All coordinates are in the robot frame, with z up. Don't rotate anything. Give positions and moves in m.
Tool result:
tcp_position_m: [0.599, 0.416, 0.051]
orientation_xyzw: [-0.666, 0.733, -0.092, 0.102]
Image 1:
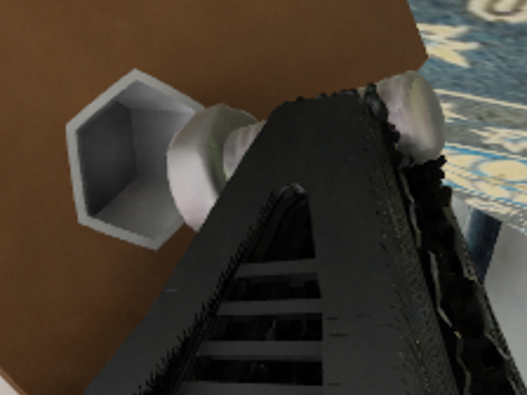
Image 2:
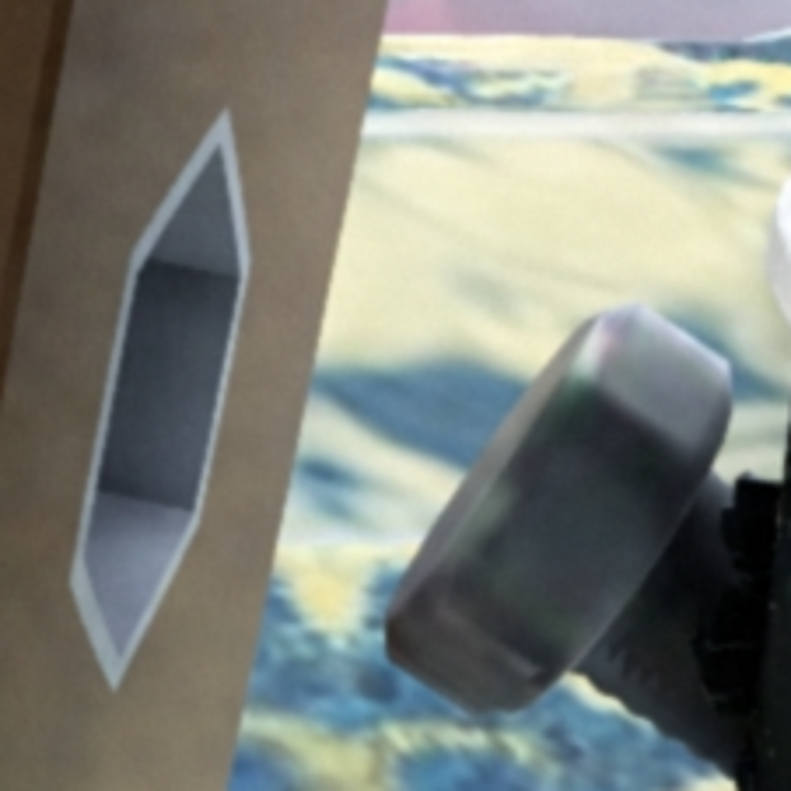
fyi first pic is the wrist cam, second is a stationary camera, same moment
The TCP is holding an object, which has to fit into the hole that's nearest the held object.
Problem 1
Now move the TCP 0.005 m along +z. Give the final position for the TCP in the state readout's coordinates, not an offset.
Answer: [0.599, 0.416, 0.056]
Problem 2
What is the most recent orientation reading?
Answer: [-0.666, 0.733, -0.092, 0.102]
